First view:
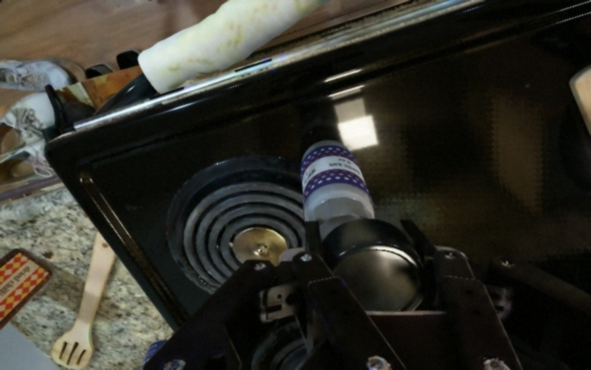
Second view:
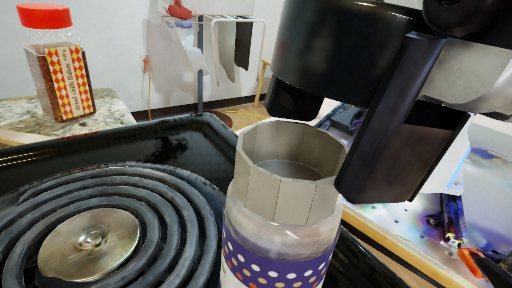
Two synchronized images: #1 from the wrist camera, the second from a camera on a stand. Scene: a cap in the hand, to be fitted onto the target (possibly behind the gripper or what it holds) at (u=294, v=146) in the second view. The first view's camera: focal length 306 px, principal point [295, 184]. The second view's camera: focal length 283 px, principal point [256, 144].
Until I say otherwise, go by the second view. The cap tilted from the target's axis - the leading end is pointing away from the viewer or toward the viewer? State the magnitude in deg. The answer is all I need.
toward, 4°
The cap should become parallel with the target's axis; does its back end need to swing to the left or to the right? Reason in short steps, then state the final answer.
Leading end at [344, 85]
20 mm back along its center line: [371, 10]
If it were straight, that would be at [364, 9]
The difference has a component of 6.6 px to the right
At about 4.11 px/mm, that's 6.6 / 4.11 = 1.6 mm
Its back end leans asin(1.6 / 20) = 5° that way, so its leading end points to the left
Answer: left
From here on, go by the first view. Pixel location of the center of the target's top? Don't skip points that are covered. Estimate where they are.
[344, 241]
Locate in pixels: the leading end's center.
[363, 257]
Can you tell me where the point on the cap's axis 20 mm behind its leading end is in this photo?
[373, 285]
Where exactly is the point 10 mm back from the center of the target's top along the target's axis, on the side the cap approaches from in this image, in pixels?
[346, 253]
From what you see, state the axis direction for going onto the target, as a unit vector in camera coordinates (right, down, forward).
[0.00, -0.47, 0.88]
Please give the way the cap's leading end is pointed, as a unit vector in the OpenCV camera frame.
[0.01, -0.38, 0.93]
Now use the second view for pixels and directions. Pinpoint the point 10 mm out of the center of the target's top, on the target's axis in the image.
[299, 120]
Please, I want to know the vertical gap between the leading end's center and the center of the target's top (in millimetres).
23.4 mm
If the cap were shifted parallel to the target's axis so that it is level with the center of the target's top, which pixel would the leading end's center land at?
[325, 153]
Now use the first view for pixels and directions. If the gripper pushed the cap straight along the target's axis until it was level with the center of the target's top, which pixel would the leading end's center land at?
[355, 229]
